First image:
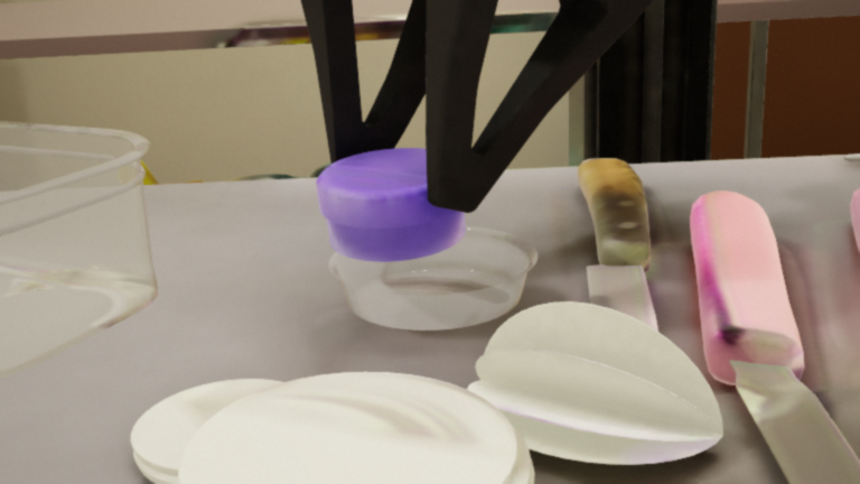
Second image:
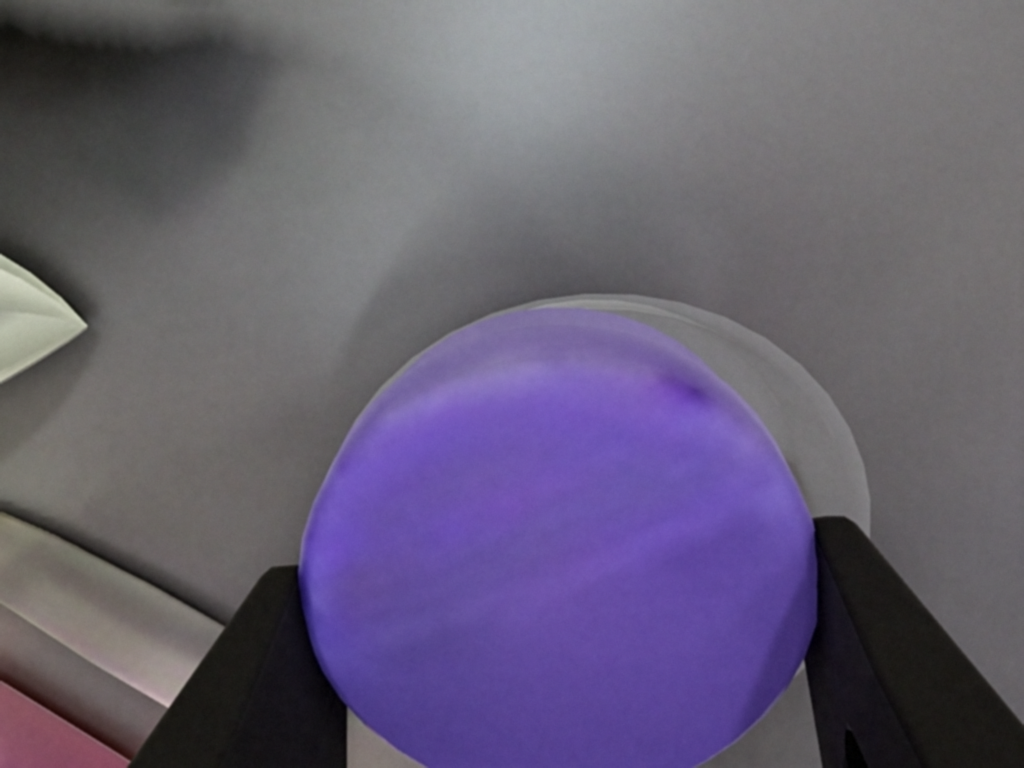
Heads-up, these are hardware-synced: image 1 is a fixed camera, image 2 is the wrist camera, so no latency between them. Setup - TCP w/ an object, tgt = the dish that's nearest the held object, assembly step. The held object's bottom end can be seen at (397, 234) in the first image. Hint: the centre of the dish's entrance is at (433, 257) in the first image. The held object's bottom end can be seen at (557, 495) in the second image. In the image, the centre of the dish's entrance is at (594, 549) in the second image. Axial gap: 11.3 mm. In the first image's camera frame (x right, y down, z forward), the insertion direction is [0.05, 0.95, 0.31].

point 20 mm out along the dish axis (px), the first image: (429, 190)
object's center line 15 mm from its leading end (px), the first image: (392, 182)
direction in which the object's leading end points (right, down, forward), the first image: [0.08, 0.92, 0.38]
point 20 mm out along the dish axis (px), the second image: (609, 674)
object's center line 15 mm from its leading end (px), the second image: (556, 582)
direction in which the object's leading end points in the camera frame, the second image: [0.05, -0.36, 0.93]
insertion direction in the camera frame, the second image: [0.01, -0.42, 0.91]
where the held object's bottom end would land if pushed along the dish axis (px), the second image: (553, 439)
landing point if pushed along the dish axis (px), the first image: (399, 272)
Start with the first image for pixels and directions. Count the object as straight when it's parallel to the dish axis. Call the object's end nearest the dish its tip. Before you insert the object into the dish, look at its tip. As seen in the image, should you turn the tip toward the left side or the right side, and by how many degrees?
The left side, 2 degrees
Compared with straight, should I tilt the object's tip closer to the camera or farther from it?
Closer to the camera.
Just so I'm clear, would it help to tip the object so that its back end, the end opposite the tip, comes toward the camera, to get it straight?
No
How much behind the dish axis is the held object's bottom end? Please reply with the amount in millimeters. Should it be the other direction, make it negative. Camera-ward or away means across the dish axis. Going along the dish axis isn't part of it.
-11.0
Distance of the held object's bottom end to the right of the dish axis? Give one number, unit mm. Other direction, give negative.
-9.5
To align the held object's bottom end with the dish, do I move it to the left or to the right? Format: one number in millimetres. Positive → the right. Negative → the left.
9.5
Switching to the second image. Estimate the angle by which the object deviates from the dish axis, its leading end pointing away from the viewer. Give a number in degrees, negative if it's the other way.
4
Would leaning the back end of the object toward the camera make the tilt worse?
Yes
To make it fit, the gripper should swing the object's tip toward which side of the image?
Left
